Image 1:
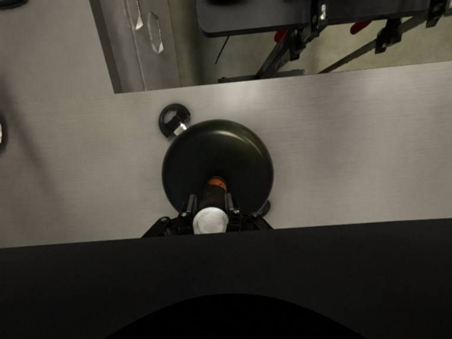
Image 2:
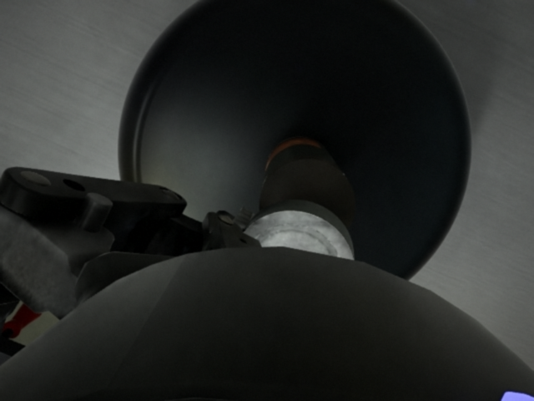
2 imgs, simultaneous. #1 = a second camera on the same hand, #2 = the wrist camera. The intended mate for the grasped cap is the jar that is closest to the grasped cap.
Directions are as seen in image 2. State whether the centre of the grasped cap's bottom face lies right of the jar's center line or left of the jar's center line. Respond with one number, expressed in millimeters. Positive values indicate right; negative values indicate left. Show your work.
Leading end at (295, 254), jar at (307, 206)
Gap along the axis ≈ 31.5 mm
Pushed straight on, it lands at (294, 226)
Its miss has a component of 15.3 px left
Scale that way ≈ 2.39 px/mm
Offset = 15.3 / 2.39 = 6.4 mm
So: -6.4

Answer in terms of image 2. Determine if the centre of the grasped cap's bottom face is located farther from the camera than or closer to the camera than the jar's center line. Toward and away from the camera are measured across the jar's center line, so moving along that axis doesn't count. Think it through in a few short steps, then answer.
Image 2: leading end at (295, 254), jar at (307, 206)
Image 1: leading end at (211, 218), jar at (212, 211)
Let g be the gap along the axis, d the offset away from image 2's camera, and s the offset to the right in image 2
s ≈ -6.4 mm
In image 2 it looks 15.9 mm out along the axis: 0.27 g + 0.96 d + 0.06 s = 15.9
In image 1 it looks 8.3 mm out along the axis: 0.54 g - 0.61 d + 0.58 s = 8.3
Solving: g = 31.4 mm, d = 8.1 mm
So: Farther

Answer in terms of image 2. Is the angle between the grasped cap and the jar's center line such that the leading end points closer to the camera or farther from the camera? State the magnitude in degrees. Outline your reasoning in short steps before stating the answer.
If it were straight, the grasped cap would be seen about 22° from end-on
It's seen about 24° from end-on
Its tail end leans 24 - 22 = 2° farther from the camera, so its leading end points closer to the camera
So: Closer, 2°
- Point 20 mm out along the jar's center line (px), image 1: (211, 220)
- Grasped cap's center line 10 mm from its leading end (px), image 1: (211, 223)
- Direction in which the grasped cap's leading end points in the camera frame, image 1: [-0.09, -0.21, 0.97]
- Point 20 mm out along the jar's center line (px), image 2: (309, 221)
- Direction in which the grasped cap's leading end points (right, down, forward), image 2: [0.15, -0.28, 0.95]
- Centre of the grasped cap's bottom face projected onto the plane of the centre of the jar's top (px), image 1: (212, 204)
